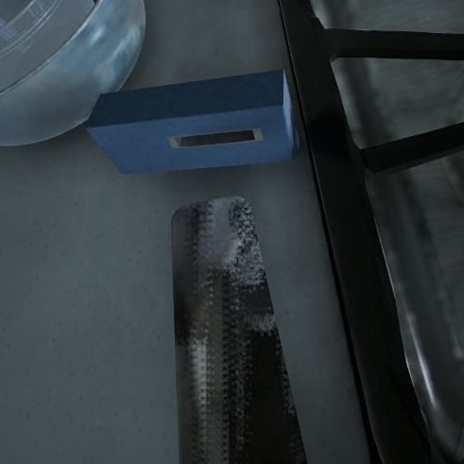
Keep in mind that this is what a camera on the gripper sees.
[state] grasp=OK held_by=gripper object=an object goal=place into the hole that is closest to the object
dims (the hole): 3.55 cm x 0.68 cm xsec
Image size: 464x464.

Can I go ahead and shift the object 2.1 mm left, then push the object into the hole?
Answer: Not yet. Swing the object's rear end 14° left and 3° to the far side, pivoting on its leading end. Twist it 8° counterclockwise, as seen from its rear end. Then make that move, and slide it straight in.

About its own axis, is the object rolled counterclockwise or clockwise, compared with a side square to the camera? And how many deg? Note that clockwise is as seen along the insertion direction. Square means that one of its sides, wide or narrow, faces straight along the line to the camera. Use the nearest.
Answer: counterclockwise, 5°

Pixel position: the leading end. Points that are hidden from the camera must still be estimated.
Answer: [209, 200]

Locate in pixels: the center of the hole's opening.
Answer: [214, 139]

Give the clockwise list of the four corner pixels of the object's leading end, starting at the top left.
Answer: [177, 206], [240, 194], [240, 195], [178, 207]

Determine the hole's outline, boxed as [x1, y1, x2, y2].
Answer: [174, 129, 255, 147]

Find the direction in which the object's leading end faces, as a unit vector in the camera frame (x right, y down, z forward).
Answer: [-0.17, -0.77, 0.61]

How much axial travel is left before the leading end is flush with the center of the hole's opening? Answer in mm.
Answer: 32.1 mm

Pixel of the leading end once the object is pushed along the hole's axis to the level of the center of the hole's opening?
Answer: [219, 139]
